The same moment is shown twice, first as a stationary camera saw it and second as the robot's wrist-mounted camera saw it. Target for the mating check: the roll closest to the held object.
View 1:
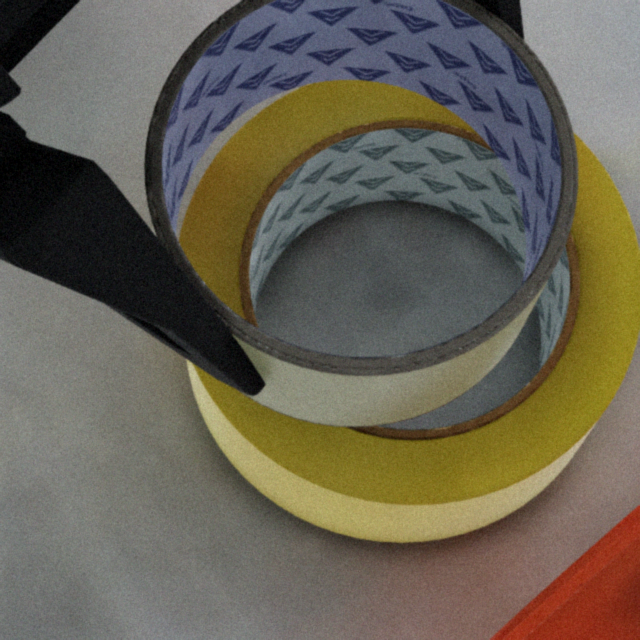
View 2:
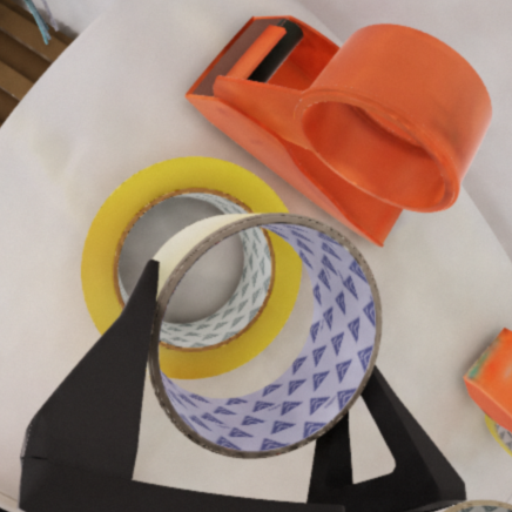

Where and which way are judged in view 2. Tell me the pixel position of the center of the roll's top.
(197, 272)
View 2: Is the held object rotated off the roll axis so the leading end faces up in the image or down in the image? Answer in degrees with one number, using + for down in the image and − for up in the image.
1
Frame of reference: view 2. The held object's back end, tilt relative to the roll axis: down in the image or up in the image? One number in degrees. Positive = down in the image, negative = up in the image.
-1
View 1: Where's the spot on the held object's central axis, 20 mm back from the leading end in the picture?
(355, 209)
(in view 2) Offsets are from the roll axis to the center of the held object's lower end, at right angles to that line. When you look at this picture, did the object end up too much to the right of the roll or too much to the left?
right
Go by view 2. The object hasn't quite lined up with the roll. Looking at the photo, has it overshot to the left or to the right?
It has overshot to the right.
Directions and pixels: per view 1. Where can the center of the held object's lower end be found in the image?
(351, 241)
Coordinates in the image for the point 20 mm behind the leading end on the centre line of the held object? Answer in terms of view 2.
(251, 326)
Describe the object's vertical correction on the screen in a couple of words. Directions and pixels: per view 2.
Move it up
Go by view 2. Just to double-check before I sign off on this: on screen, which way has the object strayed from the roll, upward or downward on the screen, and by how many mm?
Downward, 13.4 mm
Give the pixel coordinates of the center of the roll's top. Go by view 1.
(409, 273)
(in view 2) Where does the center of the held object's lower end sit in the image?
(233, 314)
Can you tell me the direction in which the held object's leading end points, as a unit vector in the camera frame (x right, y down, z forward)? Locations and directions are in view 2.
[-0.38, -0.23, 0.89]
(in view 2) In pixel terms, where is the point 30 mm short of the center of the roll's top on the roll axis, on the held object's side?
(211, 283)
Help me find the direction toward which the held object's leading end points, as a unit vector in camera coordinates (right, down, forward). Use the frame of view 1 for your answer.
[-0.03, 0.28, 0.96]
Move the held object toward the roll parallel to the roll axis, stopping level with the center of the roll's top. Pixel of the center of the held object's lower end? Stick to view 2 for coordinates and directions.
(215, 298)
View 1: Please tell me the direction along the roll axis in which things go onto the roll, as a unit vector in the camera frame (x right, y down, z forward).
[-0.02, 0.32, 0.95]
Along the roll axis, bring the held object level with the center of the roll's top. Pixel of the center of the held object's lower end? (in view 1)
(345, 291)
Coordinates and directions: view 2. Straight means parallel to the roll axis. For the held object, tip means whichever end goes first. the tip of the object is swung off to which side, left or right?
left
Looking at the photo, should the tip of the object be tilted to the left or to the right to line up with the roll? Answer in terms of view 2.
To the right.
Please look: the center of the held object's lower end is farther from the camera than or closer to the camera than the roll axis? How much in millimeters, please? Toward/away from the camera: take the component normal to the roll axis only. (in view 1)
7.1 mm closer
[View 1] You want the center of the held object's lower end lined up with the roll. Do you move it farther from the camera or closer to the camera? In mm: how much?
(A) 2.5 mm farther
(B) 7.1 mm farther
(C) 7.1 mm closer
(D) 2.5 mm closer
B
